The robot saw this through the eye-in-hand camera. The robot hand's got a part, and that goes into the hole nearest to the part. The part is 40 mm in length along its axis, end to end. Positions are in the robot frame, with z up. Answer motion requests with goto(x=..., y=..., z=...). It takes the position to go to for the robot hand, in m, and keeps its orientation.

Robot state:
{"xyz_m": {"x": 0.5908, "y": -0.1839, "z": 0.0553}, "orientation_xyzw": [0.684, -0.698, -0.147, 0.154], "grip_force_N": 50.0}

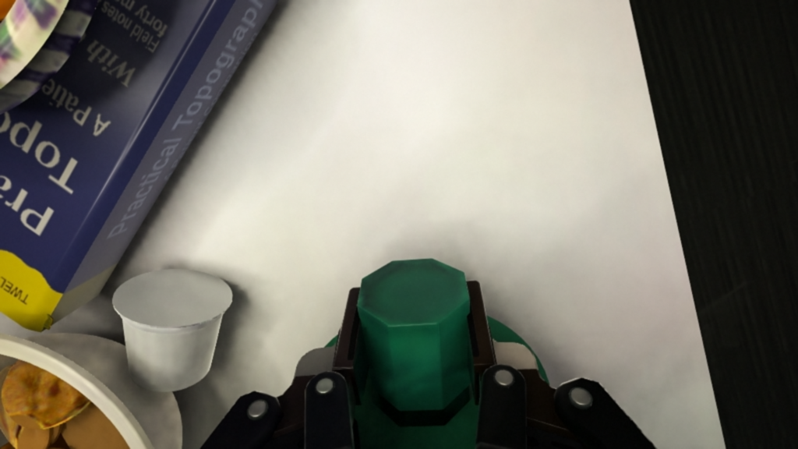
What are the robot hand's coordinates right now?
{"x": 0.5908, "y": -0.1839, "z": 0.0553}

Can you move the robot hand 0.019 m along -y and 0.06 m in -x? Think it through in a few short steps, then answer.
Now at {"x": 0.5908, "y": -0.1839, "z": 0.0553}
Move by {"x": -0.0600, "y": -0.0190, "z": 0.0000}
x: 0.5908 - 0.0600 = 0.5308
y: -0.1839 - 0.0190 = -0.2029
z: 0.0553 + 0.0000 = 0.0553
Answer: goto(x=0.5308, y=-0.2029, z=0.0553)
